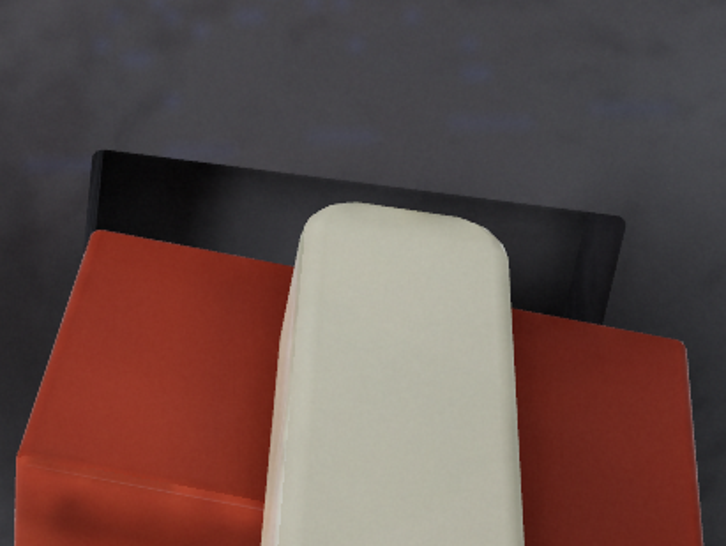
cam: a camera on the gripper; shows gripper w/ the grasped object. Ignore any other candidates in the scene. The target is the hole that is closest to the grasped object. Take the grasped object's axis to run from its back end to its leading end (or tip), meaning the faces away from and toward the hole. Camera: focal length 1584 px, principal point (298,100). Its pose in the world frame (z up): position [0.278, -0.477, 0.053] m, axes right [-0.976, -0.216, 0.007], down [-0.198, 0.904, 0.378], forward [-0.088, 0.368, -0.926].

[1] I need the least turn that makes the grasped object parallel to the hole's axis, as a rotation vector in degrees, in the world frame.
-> [17, -4, 0]

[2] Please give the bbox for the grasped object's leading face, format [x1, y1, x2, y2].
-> [78, 224, 691, 511]

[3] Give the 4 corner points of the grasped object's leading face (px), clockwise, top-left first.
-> (92,224), (691,338), (616,511), (78,408)

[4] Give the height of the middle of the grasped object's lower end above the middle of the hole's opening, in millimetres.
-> 19.5 mm

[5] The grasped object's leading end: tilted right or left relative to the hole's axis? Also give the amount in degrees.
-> right, 9 degrees

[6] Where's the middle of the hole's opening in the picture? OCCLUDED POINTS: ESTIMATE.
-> (344,296)

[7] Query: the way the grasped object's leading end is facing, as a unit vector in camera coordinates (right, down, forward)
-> [0.13, -0.62, 0.78]

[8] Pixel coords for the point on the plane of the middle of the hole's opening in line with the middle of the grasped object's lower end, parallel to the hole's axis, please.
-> (359,284)

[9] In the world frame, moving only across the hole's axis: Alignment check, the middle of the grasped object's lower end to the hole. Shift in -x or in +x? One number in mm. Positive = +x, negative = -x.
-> 1.4

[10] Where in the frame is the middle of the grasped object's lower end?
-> (367,375)

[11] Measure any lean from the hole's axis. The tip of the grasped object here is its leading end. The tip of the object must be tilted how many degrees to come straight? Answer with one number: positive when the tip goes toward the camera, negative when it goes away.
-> -15°

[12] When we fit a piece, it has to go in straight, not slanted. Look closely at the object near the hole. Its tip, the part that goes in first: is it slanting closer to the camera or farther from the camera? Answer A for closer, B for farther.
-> A

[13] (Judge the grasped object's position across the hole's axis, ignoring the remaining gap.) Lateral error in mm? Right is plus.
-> 1.9 mm

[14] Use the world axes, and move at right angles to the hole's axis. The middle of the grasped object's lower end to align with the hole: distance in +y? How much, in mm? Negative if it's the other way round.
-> 1.9

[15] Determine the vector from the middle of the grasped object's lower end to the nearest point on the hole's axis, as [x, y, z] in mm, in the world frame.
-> [1.4, 1.9, 0.0]

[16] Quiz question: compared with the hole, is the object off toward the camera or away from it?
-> Toward it

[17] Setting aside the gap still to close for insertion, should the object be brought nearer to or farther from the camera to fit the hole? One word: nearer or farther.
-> farther
